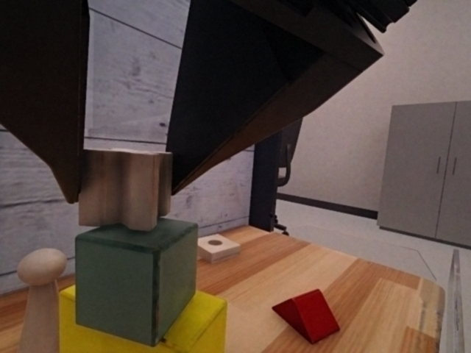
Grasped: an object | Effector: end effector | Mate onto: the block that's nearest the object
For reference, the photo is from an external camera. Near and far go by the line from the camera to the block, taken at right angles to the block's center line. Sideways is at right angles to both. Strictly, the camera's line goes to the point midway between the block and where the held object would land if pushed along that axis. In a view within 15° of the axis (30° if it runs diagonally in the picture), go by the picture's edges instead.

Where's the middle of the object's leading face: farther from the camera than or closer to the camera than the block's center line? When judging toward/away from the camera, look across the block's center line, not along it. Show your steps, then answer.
Leading end at [130, 218], block at [144, 227]
Gap along the axis ≈ 0.9 mm
Pushed straight on, it lands at [130, 220]
Its miss has a component of 7.7 px farther from the camera
Scale that way ≈ 0.83 px/mm
Offset = 7.7 / 0.83 = 9.3 mm
Answer: farther
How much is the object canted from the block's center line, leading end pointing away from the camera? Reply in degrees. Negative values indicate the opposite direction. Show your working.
If it were straight, the object would be seen about 74° from end-on
It's seen about 73° from end-on
Its rear end leans 74 - 73 = 1° closer to the camera, so its leading end points farther from the camera
Answer: +1
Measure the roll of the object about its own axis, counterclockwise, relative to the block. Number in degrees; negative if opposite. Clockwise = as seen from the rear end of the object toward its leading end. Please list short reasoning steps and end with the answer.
Across its leading end, its midline runs from [98, 215] to [162, 220]
Matched to the block, that would run from [103, 213] to [158, 222]
So it's rolled about 15° counterclockwise
Answer: +15
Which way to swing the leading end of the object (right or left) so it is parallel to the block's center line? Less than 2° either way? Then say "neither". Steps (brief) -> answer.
Leading end at [130, 218]
20 mm back along its center line: [131, 164]
If it were straight, that would be at [131, 164]
The difference has a component of 0.1 px left
At about 2.99 px/mm, that's 0.1 / 2.99 = 0.0 mm
Its rear end leans asin(0.0 / 20) = 0° that way
Answer: neither
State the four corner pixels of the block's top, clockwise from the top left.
[72, 234], [136, 212], [200, 222], [157, 250]
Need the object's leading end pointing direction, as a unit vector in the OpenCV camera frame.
[-0.08, 0.99, 0.13]
